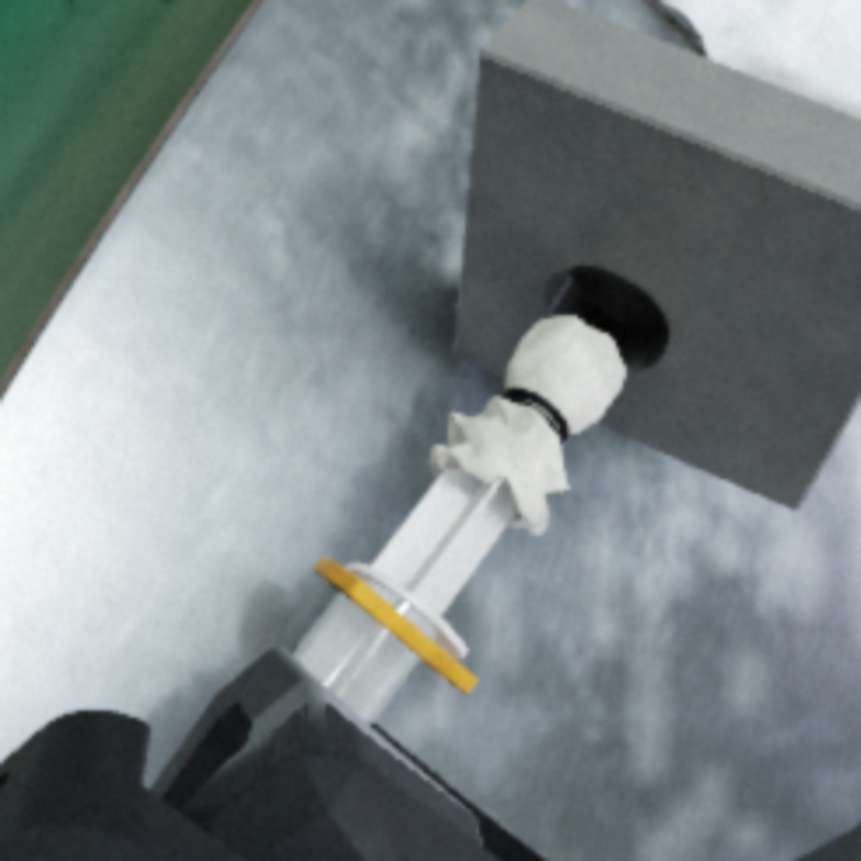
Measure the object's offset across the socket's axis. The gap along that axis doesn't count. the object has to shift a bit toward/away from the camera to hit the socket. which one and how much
toward, 2.8 mm

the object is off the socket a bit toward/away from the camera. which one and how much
away, 2.8 mm

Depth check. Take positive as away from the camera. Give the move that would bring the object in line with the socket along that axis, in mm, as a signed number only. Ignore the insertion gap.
-2.8

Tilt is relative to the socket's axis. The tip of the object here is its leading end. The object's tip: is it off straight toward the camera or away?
Toward, by 8°.

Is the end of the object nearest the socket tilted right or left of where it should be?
right

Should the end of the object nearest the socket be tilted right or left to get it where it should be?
left
